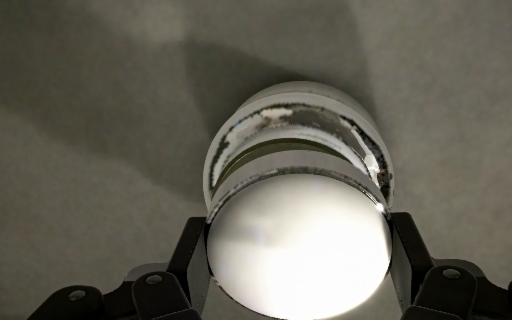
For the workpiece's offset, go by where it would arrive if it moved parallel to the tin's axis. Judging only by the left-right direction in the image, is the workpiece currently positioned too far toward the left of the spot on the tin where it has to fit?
No
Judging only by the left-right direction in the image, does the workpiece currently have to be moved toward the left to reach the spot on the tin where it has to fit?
Yes
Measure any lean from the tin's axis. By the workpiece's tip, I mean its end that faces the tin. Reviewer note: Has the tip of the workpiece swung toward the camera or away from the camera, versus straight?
The tip has swung 8° toward the camera.
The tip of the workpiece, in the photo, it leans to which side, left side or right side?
left
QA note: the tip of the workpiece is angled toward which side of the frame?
Left
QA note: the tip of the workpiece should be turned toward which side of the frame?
Right
